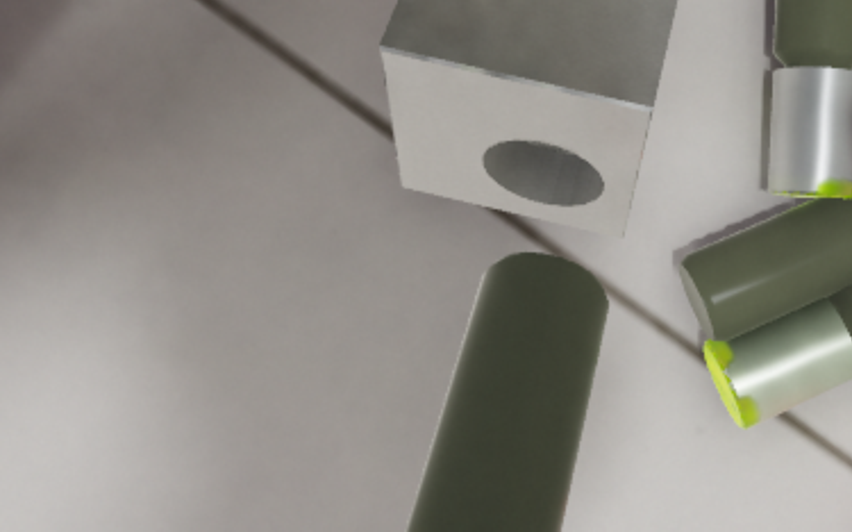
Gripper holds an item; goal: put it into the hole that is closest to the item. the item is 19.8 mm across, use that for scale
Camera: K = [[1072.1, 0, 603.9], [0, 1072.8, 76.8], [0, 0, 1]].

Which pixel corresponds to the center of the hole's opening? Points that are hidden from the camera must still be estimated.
(543, 174)
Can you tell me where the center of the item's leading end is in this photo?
(548, 282)
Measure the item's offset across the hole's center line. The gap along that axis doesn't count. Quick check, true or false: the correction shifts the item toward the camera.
False
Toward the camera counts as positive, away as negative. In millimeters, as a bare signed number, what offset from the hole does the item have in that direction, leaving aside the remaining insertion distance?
10
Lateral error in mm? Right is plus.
5 mm
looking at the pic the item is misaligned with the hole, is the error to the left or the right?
to the right
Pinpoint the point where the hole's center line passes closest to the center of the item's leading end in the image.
(508, 297)
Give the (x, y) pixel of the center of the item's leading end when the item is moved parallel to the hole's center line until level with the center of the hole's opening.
(581, 155)
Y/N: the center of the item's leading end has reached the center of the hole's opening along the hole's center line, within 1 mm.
No
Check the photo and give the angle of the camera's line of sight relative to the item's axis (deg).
62°
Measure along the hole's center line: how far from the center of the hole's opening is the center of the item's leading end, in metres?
0.023 m
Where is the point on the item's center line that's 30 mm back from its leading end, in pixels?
(498, 476)
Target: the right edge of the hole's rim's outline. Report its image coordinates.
(603, 191)
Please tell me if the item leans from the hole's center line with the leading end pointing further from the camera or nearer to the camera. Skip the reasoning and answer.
Further
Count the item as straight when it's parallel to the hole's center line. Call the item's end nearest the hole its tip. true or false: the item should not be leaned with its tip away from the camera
true
